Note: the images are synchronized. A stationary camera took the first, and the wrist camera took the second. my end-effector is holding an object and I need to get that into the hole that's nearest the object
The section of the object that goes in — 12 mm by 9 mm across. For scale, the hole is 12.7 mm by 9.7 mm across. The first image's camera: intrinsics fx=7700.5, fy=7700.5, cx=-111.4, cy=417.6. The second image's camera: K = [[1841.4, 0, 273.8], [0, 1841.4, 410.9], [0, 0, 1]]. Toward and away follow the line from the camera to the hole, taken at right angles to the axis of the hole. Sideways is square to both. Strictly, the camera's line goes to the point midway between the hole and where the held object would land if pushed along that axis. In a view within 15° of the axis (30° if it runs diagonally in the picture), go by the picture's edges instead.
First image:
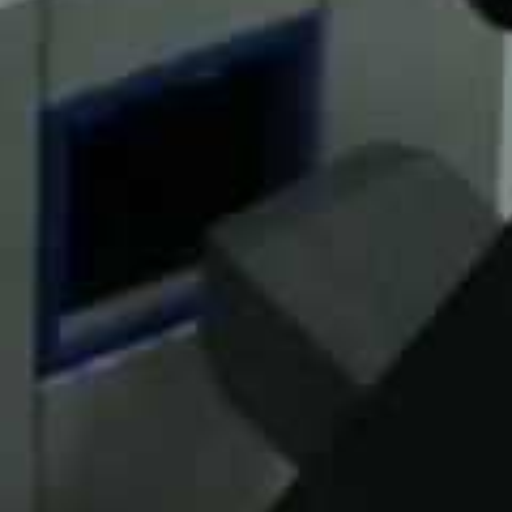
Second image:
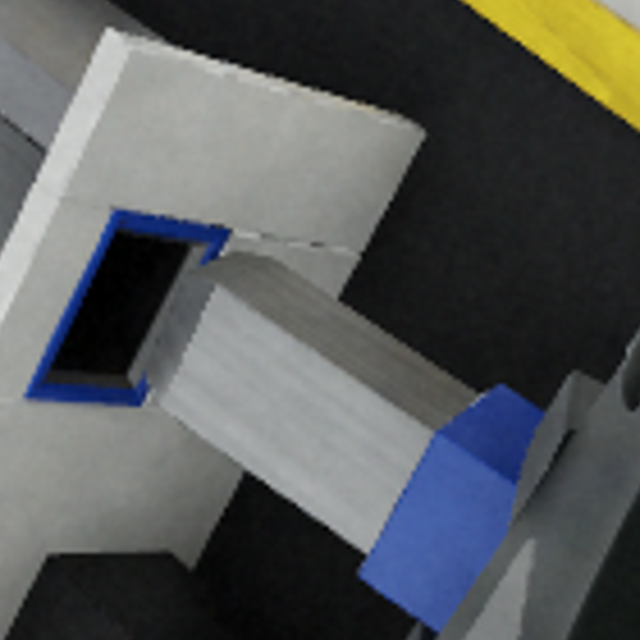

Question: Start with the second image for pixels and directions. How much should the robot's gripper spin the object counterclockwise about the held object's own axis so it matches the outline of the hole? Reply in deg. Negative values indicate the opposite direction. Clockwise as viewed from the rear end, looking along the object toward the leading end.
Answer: -12
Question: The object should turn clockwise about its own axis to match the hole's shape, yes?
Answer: Yes
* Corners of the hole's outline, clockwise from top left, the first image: [71, 132], [292, 50], [286, 255], [67, 341]
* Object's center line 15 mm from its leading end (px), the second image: [342, 418]
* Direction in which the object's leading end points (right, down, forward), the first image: [-0.60, -0.62, 0.52]
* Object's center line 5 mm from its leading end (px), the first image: [354, 299]
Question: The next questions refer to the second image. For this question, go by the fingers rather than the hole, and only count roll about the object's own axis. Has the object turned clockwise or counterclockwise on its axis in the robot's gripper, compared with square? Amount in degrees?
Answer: 13° counterclockwise
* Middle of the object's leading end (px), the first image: [285, 232]
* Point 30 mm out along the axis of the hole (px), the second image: [388, 535]
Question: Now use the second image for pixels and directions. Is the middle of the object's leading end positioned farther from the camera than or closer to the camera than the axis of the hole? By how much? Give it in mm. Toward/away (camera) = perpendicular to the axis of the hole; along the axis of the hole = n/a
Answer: 0.2 mm farther
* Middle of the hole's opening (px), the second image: [129, 314]
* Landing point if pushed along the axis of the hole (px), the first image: [225, 202]
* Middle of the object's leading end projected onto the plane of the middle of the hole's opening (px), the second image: [155, 285]
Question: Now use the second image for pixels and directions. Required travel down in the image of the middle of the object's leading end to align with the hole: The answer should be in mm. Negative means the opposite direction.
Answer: 3.1
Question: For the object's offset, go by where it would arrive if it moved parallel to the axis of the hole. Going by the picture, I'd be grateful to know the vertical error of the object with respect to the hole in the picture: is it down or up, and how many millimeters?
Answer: Up, 3.1 mm
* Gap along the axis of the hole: 4.0 mm
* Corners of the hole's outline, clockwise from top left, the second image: [120, 232], [209, 247], [137, 390], [46, 383]
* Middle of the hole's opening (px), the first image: [180, 195]
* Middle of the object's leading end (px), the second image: [187, 312]
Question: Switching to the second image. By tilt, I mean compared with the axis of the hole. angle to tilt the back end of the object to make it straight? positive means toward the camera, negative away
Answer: +17°
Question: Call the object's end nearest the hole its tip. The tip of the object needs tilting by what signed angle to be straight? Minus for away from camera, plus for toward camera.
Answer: -17°
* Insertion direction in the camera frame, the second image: [-0.65, -0.54, 0.53]
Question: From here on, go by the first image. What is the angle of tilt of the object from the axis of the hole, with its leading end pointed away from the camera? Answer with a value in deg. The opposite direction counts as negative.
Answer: -9
